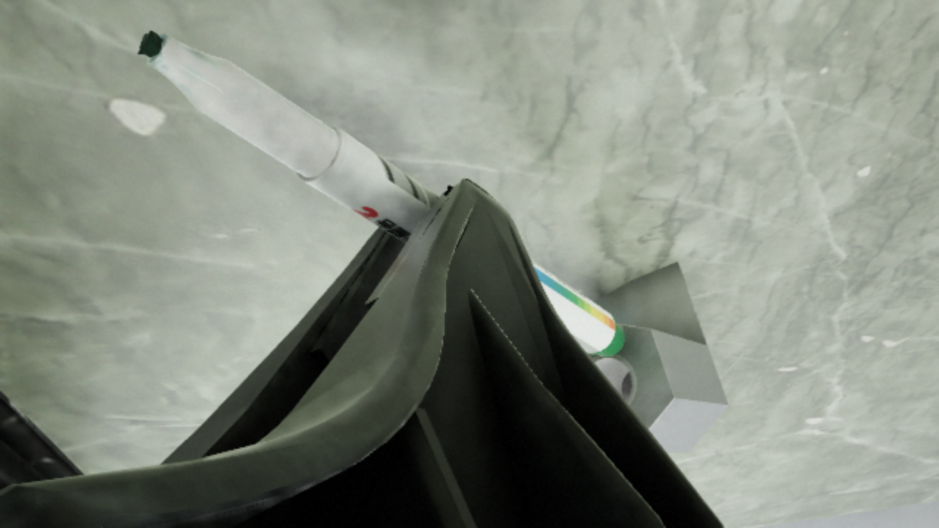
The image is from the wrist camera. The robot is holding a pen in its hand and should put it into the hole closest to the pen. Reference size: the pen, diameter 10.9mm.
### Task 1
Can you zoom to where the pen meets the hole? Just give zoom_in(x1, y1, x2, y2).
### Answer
zoom_in(490, 250, 710, 470)
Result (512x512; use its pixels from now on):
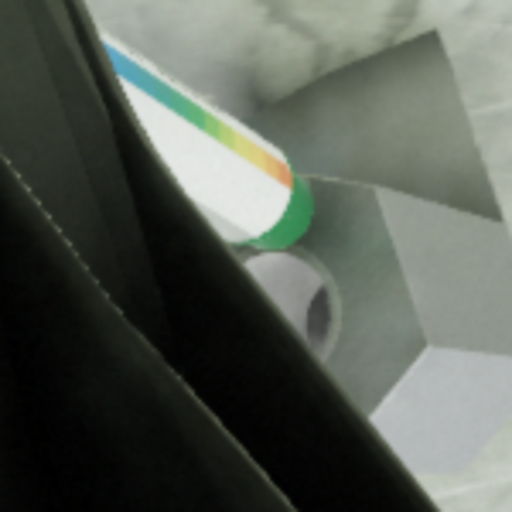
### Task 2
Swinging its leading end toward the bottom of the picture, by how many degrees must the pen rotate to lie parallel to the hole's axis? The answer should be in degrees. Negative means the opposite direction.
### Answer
-10.4
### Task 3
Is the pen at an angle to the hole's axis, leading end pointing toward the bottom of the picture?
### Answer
Yes
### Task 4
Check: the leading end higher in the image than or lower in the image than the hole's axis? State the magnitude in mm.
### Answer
10.6 mm higher
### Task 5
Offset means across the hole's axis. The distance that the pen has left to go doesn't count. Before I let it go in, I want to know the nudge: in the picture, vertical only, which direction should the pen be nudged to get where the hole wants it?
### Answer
Down
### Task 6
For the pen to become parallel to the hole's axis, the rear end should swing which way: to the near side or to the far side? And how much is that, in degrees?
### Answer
4.3° to the near side
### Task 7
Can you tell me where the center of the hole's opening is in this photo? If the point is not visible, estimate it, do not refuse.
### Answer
(274, 313)
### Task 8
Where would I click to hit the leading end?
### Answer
(276, 211)
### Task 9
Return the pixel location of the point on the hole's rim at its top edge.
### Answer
(284, 253)
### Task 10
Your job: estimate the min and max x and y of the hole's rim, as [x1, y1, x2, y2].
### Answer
[219, 252, 330, 374]
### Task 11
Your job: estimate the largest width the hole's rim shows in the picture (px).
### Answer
122
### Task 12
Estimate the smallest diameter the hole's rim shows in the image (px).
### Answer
111
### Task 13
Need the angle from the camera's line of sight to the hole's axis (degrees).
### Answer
25.0
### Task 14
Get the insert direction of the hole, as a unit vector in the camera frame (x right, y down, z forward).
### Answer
[0.56, 0.18, 0.81]
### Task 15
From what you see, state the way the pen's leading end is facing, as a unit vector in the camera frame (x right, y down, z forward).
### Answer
[0.58, 0.36, 0.73]
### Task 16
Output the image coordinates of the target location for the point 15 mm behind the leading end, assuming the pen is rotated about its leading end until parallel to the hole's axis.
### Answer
(212, 195)
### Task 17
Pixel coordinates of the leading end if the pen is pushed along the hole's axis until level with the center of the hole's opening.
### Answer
(285, 213)
